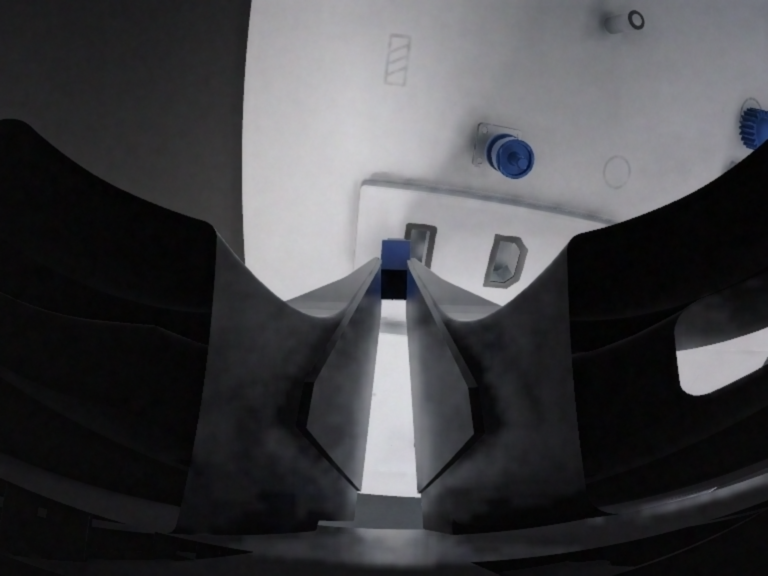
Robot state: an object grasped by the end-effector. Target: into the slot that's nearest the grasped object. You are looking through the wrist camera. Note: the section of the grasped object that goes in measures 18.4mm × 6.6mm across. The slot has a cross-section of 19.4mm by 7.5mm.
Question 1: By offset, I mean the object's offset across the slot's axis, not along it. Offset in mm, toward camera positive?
1.2 mm

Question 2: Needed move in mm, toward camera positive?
-1.2 mm

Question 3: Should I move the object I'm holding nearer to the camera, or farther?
I should move it farther.

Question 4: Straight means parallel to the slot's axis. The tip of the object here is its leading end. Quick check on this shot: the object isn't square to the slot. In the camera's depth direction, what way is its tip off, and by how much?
Away from the camera, 10°

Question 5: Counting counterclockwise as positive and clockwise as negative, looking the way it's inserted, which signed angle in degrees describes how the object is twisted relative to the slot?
6°

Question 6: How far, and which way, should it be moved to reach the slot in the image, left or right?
8.5 mm right
